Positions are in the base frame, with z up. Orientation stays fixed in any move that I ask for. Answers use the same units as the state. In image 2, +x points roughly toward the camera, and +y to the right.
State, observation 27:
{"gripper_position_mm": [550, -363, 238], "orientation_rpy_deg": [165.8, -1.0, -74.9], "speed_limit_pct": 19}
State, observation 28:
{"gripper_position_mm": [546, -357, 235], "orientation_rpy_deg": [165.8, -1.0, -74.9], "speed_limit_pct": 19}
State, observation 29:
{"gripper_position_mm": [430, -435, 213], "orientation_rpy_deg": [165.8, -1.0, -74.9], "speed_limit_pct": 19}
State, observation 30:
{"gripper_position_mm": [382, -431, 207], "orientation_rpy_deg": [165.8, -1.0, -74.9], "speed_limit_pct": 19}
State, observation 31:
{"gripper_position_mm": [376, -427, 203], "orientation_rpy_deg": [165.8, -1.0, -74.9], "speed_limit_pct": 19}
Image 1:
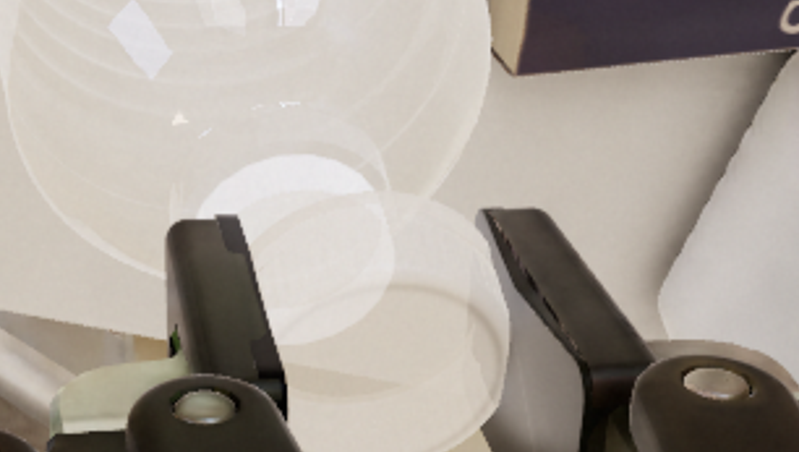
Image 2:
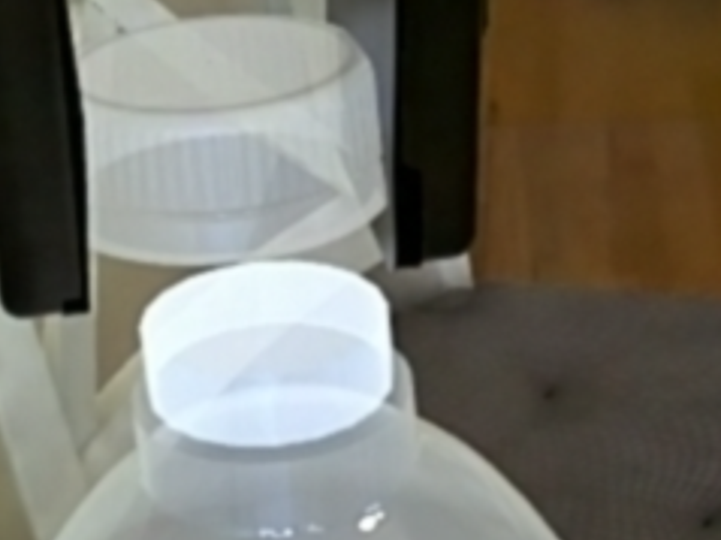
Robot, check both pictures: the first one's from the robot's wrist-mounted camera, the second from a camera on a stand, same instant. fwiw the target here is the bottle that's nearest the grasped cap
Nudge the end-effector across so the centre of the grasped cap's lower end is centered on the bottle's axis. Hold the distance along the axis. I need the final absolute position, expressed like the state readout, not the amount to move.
[368, -426, 203]
